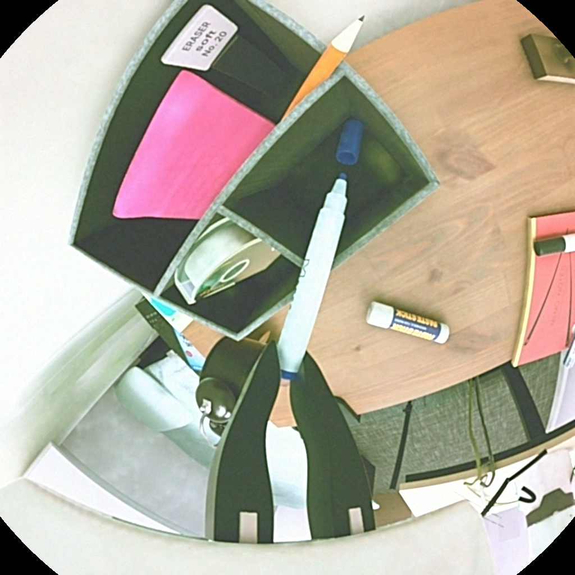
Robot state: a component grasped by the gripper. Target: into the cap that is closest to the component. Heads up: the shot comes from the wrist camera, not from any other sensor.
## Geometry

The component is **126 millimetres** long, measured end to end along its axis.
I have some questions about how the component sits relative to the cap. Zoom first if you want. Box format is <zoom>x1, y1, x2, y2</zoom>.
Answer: <zoom>310, 120, 410, 220</zoom>
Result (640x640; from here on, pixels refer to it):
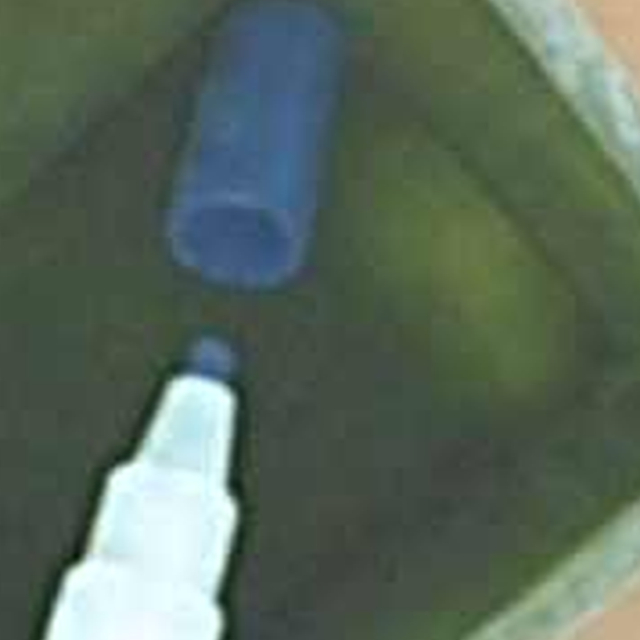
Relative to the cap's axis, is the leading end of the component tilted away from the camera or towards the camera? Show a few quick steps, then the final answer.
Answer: If it were straight, the component would be seen about 54° from end-on
It's seen about 56° from end-on
Its tail end leans 56 - 54 = 2° away from the camera, so its leading end points towards the camera
Answer: towards
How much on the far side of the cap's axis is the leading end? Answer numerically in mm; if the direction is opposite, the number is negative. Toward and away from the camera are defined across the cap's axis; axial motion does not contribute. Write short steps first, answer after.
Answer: Leading end at (214, 348), cap at (234, 241)
Gap along the axis ≈ 18.7 mm
Pushed straight in, it lands at (246, 212)
Its miss has a component of 31.4 px towards the camera
Scale that way ≈ 5.94 px/mm
Offset = 31.4 / 5.94 = 5.3 mm
Answer: -5.3
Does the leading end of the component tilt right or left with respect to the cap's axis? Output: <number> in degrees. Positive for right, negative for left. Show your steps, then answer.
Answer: Leading end at (214, 348)
30 mm back along its center line: (140, 610)
If it were straight, that would be at (151, 607)
The difference has a component of 9.9 px left
At about 11.06 px/mm, that's 9.9 / 11.06 = 0.9 mm
Its tail end leans asin(0.9 / 30) = 2° that way, so its leading end points right
Answer: 2
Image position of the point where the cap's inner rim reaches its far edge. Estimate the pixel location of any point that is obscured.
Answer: (226, 275)
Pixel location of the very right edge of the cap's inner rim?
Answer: (290, 256)
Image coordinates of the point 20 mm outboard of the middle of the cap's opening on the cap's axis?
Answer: (200, 386)
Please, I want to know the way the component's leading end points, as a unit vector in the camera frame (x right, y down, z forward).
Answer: [0.30, -0.95, 0.10]
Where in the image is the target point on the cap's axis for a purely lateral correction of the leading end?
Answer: (202, 376)
